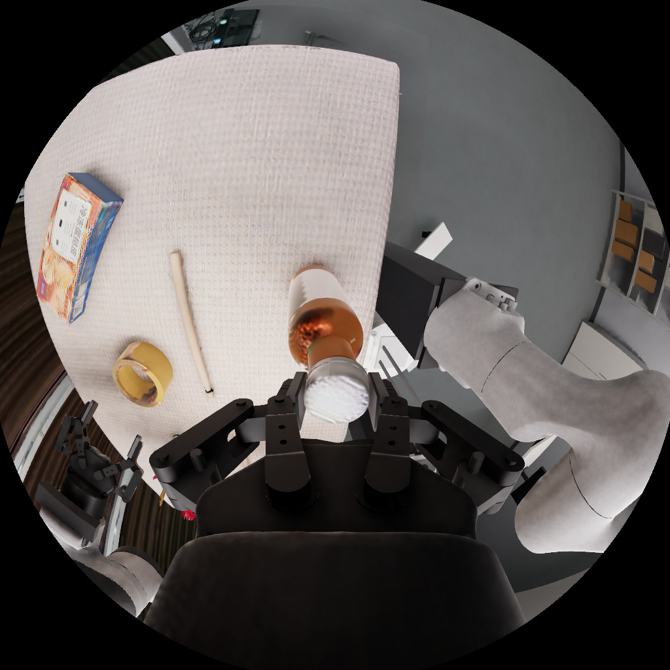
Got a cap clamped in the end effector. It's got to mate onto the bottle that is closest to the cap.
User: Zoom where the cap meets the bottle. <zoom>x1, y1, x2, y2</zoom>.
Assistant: <zoom>290, 340, 390, 440</zoom>
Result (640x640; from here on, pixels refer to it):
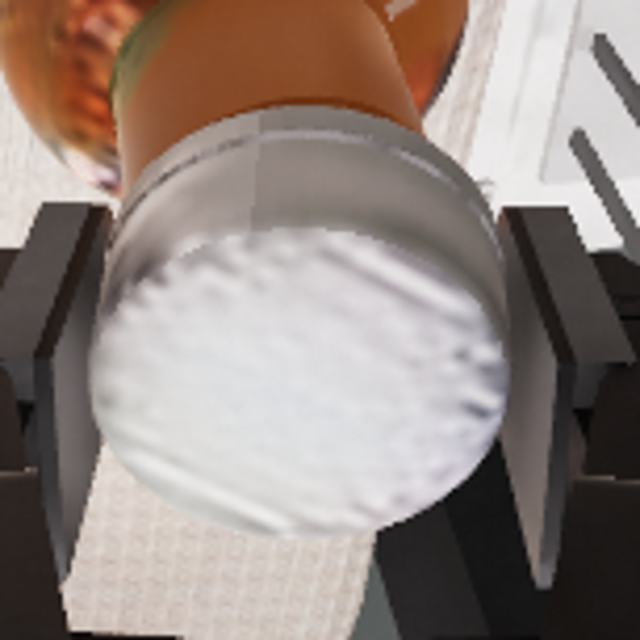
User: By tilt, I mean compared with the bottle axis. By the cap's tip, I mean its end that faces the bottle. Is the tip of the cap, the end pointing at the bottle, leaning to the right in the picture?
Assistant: Yes
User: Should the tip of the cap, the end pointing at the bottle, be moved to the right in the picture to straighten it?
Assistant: No
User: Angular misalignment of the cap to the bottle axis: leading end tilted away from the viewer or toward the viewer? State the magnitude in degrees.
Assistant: Away, 8 deg
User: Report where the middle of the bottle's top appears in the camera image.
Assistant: (290, 228)
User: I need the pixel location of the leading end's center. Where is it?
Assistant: (305, 276)
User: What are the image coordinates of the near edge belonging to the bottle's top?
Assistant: (252, 104)
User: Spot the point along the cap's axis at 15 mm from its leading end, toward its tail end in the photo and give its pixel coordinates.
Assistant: (305, 371)
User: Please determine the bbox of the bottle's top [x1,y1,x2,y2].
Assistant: [129, 95, 444, 343]
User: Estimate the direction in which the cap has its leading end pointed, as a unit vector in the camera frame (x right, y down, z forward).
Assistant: [0.01, -0.43, 0.90]
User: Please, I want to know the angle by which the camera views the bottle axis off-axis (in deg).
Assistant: 42 deg
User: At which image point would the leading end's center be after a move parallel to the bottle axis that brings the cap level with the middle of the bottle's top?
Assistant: (290, 228)
